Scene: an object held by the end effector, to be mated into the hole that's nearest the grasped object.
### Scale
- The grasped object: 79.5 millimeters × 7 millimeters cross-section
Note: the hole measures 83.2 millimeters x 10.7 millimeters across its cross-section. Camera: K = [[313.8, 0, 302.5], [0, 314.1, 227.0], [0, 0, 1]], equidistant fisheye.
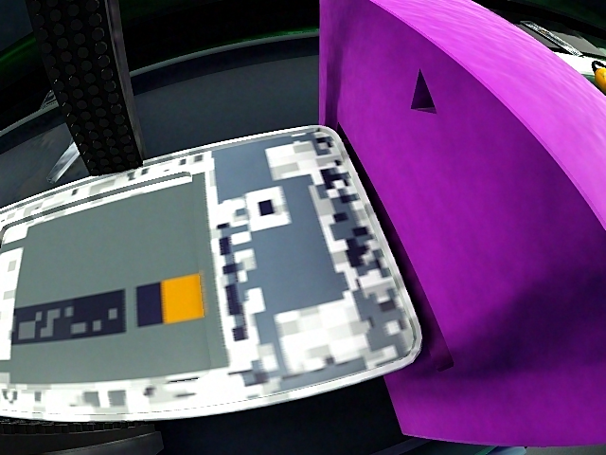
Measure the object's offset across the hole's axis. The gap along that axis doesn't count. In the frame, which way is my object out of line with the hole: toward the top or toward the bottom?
top
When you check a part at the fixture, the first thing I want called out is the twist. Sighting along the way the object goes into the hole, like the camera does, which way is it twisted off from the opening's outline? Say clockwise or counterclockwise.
clockwise
